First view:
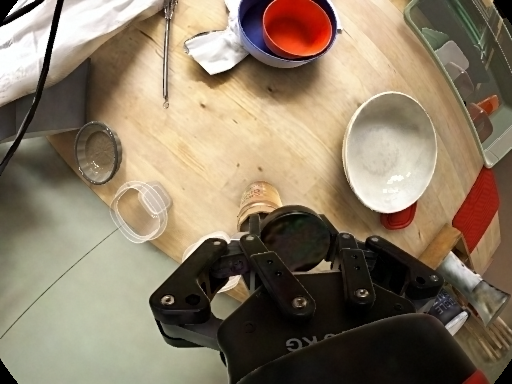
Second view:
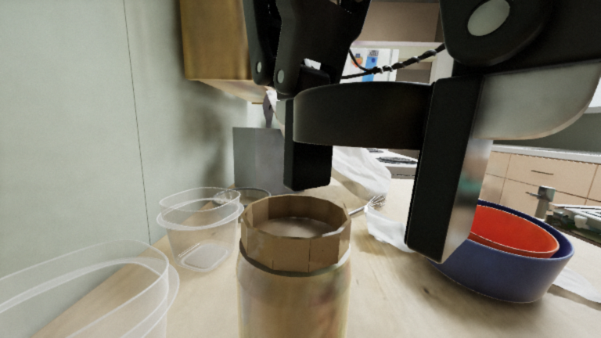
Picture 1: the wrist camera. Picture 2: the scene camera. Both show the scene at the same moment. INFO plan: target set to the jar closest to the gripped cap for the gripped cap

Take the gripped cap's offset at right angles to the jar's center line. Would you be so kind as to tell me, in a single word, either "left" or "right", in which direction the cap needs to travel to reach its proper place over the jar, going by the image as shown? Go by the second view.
left
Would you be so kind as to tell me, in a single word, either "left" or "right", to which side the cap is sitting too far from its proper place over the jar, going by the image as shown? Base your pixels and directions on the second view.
right
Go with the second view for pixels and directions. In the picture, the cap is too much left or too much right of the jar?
Too much right
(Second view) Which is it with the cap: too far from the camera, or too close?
Too close to the camera, 4.3 mm.
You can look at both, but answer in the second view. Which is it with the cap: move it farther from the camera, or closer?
Move it farther from the camera, 4.3 mm.
